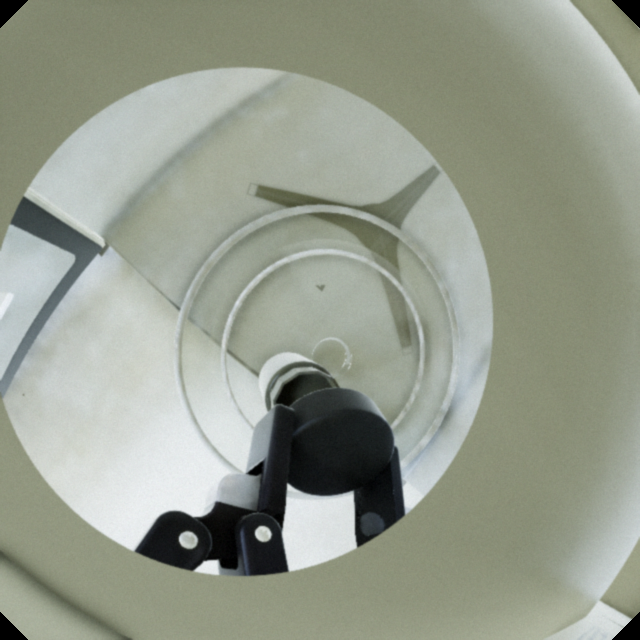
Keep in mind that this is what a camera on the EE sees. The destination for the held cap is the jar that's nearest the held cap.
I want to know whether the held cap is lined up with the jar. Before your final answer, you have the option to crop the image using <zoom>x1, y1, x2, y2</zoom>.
<zoom>250, 340, 430, 520</zoom>
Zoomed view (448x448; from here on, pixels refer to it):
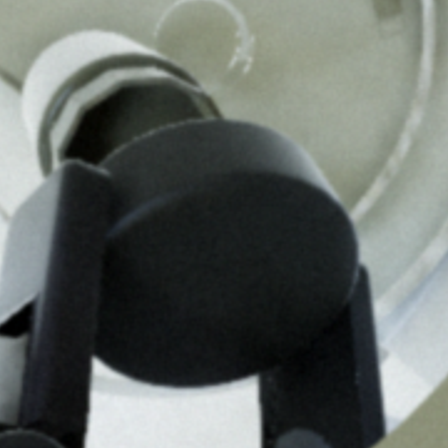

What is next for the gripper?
Tilt the held cap's tail end 3 degrees right and 18 degrees up in the image, pivoting on its leading end. Shift the held cap 1.4 mm up in the image. Then guide it straight on.

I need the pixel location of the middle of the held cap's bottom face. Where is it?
x=196, y=227

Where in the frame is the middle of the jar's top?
x=148, y=165

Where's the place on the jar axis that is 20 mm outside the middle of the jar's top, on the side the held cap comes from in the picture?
x=174, y=195

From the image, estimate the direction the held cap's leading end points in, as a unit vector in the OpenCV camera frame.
[-0.20, -0.30, 0.93]

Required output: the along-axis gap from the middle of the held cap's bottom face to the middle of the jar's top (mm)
33.0 mm

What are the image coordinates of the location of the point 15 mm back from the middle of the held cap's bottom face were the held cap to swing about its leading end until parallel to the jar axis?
x=226, y=263

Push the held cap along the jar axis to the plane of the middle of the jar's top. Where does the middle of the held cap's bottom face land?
x=149, y=172
